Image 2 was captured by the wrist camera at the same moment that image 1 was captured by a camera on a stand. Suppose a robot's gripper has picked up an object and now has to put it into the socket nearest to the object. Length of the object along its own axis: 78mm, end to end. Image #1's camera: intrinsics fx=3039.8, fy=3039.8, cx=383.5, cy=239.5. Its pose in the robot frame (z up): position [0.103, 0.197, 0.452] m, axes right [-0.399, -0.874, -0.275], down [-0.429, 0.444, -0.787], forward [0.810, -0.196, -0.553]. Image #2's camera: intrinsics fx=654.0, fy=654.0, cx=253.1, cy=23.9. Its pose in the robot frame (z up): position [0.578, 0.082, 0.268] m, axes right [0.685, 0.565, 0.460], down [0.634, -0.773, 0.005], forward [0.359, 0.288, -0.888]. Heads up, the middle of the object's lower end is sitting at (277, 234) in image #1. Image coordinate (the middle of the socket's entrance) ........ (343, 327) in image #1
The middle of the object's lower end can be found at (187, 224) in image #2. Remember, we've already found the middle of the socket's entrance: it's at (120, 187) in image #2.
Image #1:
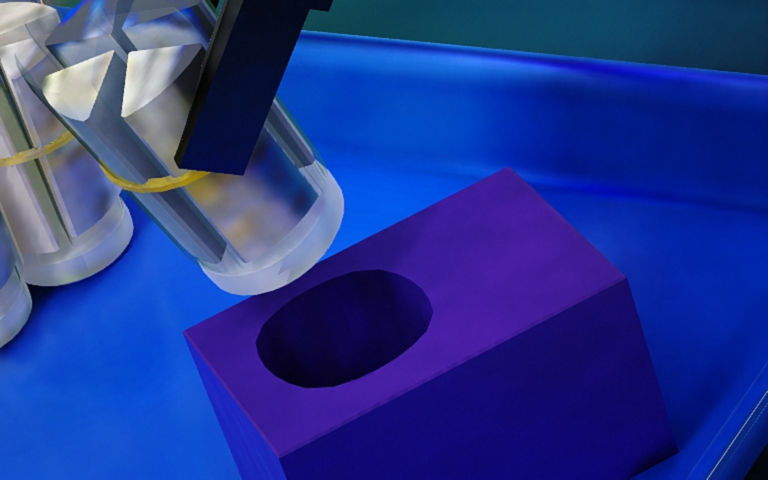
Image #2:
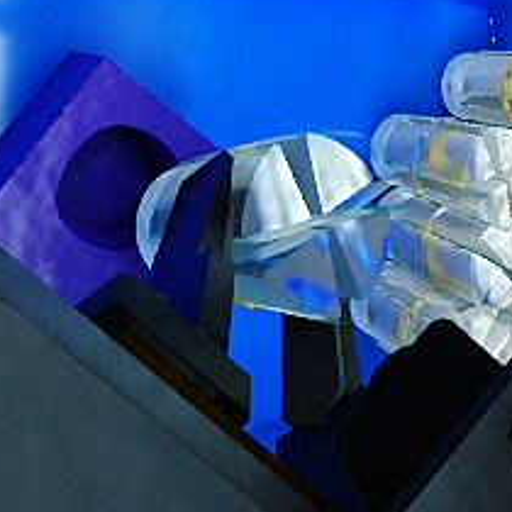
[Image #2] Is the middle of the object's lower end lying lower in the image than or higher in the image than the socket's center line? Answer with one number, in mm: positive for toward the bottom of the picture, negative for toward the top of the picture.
9.3
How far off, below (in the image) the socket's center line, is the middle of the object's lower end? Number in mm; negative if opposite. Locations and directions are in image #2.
9.3
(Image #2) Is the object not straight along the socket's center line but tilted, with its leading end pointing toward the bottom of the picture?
yes
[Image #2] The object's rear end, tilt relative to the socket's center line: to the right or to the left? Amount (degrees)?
right, 6.5°
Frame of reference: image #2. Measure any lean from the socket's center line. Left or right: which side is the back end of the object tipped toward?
Right
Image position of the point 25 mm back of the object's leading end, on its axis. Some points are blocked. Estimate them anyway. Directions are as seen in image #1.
(222, 167)
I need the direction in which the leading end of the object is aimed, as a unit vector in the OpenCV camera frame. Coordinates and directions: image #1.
[0.47, 0.60, 0.65]
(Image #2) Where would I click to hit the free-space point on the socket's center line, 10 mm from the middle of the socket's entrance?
(129, 195)
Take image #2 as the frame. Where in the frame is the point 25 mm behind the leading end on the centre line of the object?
(227, 223)
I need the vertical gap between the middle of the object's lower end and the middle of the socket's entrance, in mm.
18.7 mm
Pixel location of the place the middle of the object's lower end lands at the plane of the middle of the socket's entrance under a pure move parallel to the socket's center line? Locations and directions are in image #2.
(167, 209)
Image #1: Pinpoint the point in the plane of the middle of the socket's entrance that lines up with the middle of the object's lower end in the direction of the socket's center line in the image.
(300, 297)
